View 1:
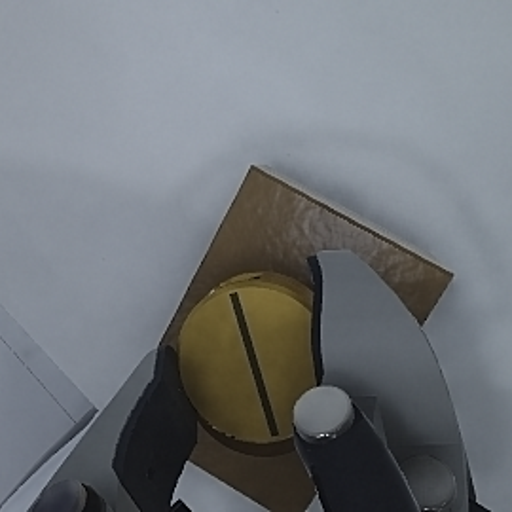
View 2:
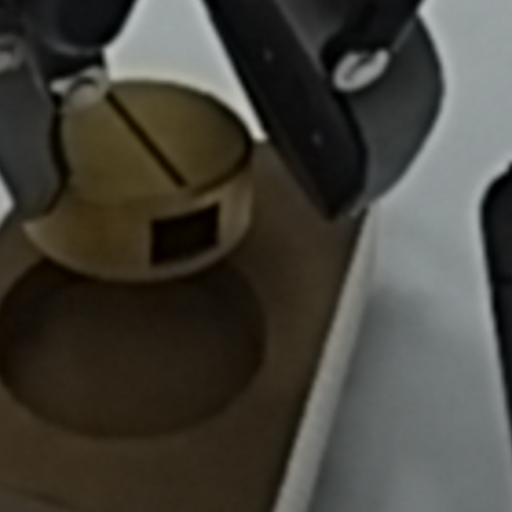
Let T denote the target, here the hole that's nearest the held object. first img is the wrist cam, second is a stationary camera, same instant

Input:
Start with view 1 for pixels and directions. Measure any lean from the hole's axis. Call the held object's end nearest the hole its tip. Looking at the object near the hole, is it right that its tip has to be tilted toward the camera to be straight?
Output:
Yes
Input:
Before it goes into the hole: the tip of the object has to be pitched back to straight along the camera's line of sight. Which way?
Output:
Toward the lens
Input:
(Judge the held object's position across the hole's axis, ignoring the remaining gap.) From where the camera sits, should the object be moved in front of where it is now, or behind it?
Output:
behind
